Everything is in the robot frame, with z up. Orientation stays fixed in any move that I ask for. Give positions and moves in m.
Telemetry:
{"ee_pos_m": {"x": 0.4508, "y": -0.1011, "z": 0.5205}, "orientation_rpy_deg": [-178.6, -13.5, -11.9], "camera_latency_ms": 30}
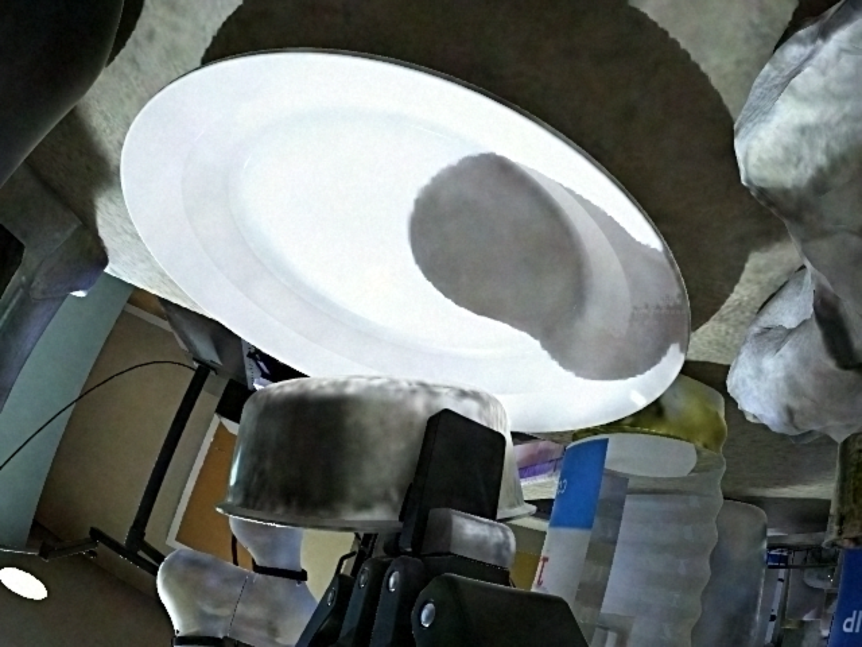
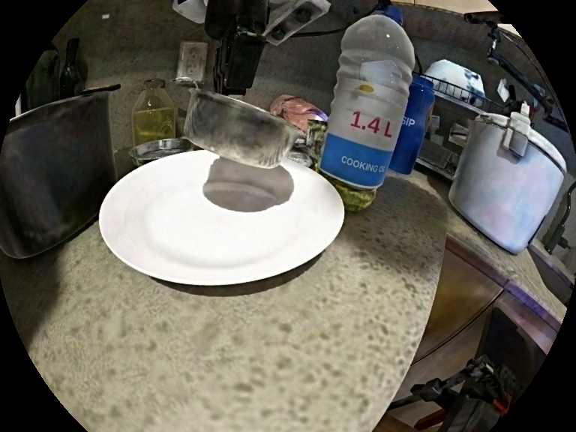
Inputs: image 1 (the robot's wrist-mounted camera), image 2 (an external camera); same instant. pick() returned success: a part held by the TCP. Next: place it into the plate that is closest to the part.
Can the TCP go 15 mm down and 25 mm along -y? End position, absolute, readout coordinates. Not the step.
{"x": 0.4508, "y": -0.1261, "z": 0.5055}
